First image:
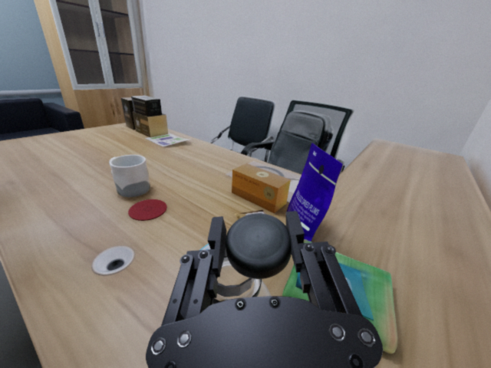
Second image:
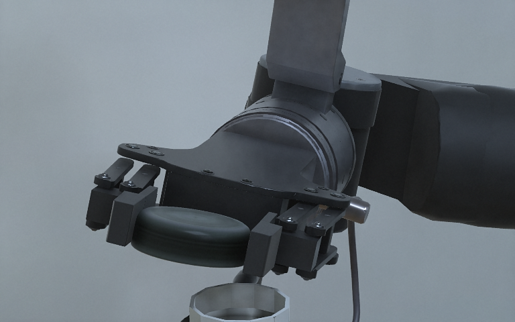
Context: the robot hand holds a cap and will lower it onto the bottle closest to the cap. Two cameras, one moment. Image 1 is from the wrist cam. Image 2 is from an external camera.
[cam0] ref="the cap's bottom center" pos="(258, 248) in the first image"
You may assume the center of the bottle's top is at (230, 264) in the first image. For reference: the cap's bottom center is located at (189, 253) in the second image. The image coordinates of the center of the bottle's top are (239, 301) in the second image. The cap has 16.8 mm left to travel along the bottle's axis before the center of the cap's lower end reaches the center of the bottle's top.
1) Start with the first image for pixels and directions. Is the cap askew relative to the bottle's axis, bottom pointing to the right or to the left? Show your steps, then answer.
Bottom at (258, 248)
10 mm back along its center line: (258, 238)
If it were straight, that would be at (260, 236)
The difference has a component of 1.8 px to the left
At about 1.61 px/mm, that's 1.8 / 1.61 = 1.1 mm
Its upper end leans asin(1.1 / 10) = 6° that way, so its bottom points to the right
Answer: right
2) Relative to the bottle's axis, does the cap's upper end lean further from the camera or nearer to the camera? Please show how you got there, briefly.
Bottom at (258, 248)
10 mm back along its center line: (258, 238)
If it were straight, that would be at (260, 236)
The difference has a component of 2.4 px nearer to the camera
At about 1.11 px/mm, that's 2.4 / 1.11 = 2.2 mm
Its upper end leans asin(2.2 / 10) = 13° that way, so its bottom points further from the camera
Answer: nearer
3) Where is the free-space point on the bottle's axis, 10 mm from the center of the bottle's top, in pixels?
(230, 254)
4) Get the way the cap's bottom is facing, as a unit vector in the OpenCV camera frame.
[0.07, 0.75, 0.65]
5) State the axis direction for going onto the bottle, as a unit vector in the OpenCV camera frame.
[-0.06, 0.88, 0.48]
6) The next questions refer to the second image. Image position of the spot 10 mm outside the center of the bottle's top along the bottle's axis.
(239, 275)
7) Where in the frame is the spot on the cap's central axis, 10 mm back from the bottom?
(193, 225)
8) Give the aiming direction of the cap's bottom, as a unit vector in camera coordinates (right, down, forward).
[-0.16, 0.98, 0.14]
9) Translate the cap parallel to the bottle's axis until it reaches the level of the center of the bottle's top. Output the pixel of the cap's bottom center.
(189, 297)
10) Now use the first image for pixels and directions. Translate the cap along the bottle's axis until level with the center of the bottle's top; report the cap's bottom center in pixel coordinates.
(256, 266)
